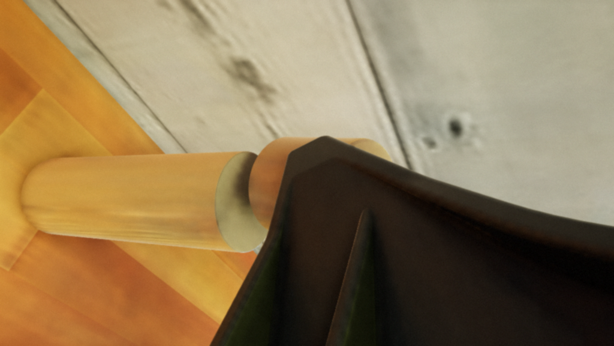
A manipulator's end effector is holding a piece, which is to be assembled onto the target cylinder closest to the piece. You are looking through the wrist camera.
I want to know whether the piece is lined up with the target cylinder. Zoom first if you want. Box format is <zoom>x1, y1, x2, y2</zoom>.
<zoom>120, 60, 360, 300</zoom>
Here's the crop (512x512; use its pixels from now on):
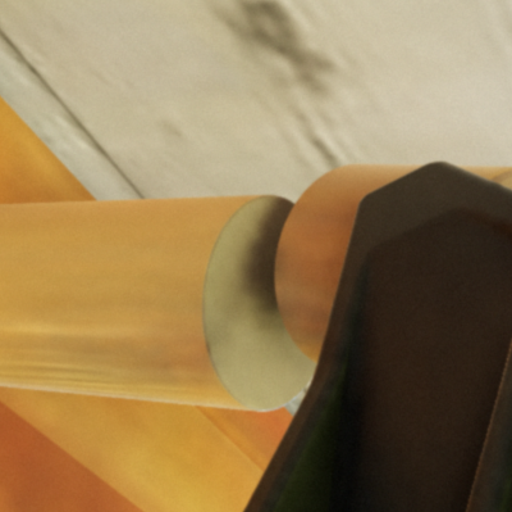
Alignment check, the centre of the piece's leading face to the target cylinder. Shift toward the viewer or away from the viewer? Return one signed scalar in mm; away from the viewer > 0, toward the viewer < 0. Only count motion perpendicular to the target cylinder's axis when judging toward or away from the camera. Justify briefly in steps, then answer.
Leading end at [358, 268], target cylinder at [274, 302]
Gap along the axis ≈ 9.4 mm
Pushed straight on, it lands at [302, 267]
Its miss has a component of 27.0 px away from the viewer
Scale that way ≈ 4.18 px/mm
Offset = 27.0 / 4.18 = 6.5 mm
Answer: -6.5
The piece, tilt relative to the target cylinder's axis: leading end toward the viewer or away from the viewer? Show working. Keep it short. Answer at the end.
If it were straight, the piece would be seen about 58° from end-on
It's seen about 42° from end-on
Its rear end leans 58 - 42 = 16° toward the viewer, so its leading end points away from the viewer
Answer: Away
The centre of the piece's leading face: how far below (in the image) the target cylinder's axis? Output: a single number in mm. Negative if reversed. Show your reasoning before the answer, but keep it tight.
Leading end at [358, 268], target cylinder at [274, 302]
Gap along the axis ≈ 9.4 mm
Pushed straight on, it lands at [302, 267]
Its miss has a component of 35.5 px toward the top of the picture
Scale that way ≈ 7.16 px/mm
Offset = 35.5 / 7.16 = 5.0 mm
Answer: -5.0
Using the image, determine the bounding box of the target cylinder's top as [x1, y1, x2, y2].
[204, 195, 333, 412]
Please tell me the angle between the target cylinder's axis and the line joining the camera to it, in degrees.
54°
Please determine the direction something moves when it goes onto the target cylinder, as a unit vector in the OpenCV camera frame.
[-0.87, 0.01, 0.49]
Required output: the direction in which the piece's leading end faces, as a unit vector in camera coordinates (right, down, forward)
[-0.69, -0.07, 0.72]
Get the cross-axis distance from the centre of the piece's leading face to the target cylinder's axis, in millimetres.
8.1 mm
